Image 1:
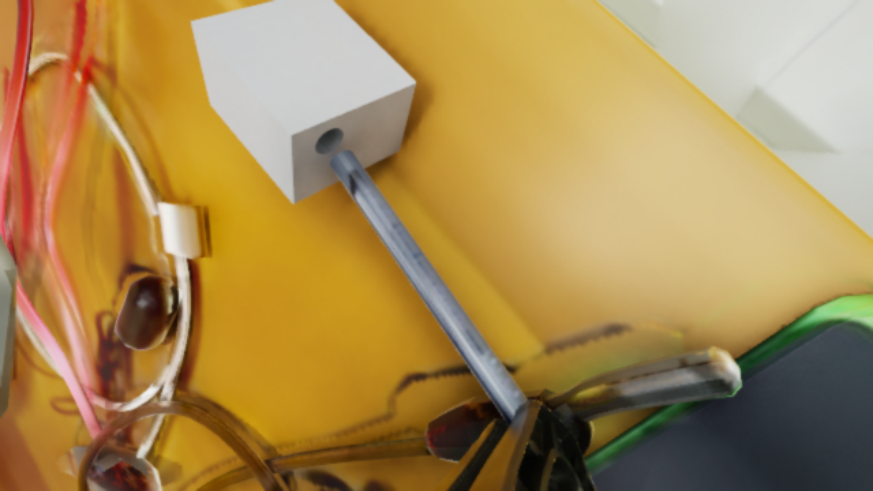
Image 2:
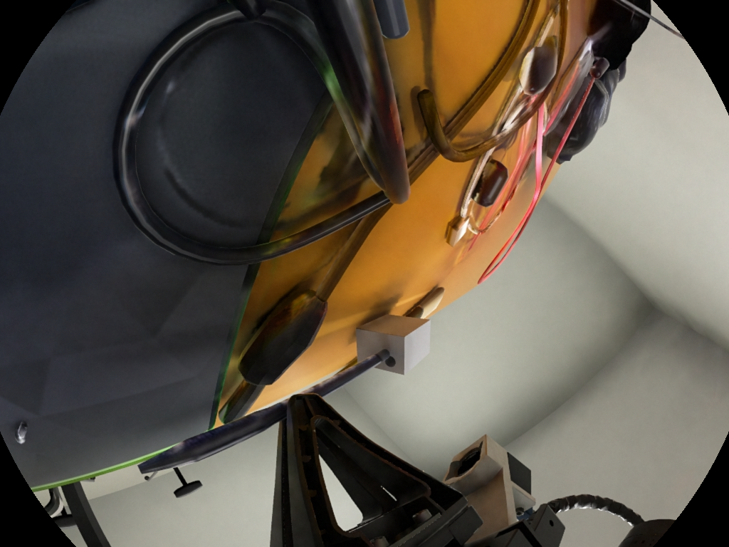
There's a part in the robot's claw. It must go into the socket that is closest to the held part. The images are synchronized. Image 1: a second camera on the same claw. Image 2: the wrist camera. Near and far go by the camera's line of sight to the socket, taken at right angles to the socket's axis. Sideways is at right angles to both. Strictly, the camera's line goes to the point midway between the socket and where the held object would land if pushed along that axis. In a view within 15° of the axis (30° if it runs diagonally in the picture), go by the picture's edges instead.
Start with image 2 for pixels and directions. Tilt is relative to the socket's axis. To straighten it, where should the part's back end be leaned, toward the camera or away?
It should be leaned away from the camera.
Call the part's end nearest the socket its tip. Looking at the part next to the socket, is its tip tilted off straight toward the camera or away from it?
Its tip is tilted off away from the camera.
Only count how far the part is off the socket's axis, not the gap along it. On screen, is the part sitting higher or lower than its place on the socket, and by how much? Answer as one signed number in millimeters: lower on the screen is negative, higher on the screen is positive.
+6.2 mm
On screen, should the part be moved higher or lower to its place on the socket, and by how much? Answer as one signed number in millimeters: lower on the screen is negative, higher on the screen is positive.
-6.2 mm
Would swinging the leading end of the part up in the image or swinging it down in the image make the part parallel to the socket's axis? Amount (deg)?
1° up
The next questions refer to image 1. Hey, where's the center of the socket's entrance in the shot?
(329, 141)
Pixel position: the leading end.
(341, 158)
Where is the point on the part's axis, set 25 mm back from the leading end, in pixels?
(392, 231)
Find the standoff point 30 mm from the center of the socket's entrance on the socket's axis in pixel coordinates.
(403, 223)
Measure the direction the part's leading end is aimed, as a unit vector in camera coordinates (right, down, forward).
[-0.57, -0.79, 0.21]
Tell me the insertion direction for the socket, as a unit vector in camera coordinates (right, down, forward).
[-0.65, -0.72, 0.25]
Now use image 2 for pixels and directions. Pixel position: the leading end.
(385, 353)
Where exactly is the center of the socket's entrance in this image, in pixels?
(390, 361)
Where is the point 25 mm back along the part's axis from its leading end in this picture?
(366, 365)
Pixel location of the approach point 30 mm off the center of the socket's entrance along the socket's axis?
(364, 379)
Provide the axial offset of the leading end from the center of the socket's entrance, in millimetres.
2.3
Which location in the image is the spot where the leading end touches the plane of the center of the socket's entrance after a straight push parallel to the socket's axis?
(386, 352)
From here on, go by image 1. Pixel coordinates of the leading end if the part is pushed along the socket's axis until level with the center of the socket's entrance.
(336, 153)
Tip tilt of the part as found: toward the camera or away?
As found, the tip is tilted 2° toward the camera.
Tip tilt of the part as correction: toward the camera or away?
As correction, the tip should be tilted 2° away from the camera.
